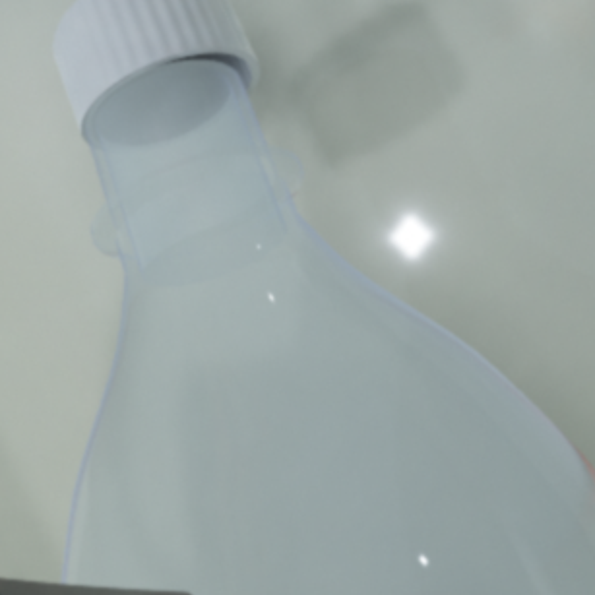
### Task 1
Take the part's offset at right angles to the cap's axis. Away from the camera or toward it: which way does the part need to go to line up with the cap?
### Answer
away
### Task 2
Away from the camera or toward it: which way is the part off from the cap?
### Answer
toward
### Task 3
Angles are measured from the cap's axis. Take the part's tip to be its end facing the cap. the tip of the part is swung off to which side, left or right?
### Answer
right
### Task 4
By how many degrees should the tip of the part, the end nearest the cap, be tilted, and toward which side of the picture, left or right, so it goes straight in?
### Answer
2° to the left
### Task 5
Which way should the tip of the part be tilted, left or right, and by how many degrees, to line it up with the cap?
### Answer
Left, 2 degrees
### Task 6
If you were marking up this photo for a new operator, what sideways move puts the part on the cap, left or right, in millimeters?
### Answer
Right, 1.4 mm
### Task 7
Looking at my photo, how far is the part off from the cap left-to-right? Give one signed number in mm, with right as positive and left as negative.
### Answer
-1.4 mm
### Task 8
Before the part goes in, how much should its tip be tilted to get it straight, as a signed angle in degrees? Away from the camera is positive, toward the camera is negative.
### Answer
-3°
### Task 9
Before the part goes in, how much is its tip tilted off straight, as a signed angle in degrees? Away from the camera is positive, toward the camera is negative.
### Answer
+3°
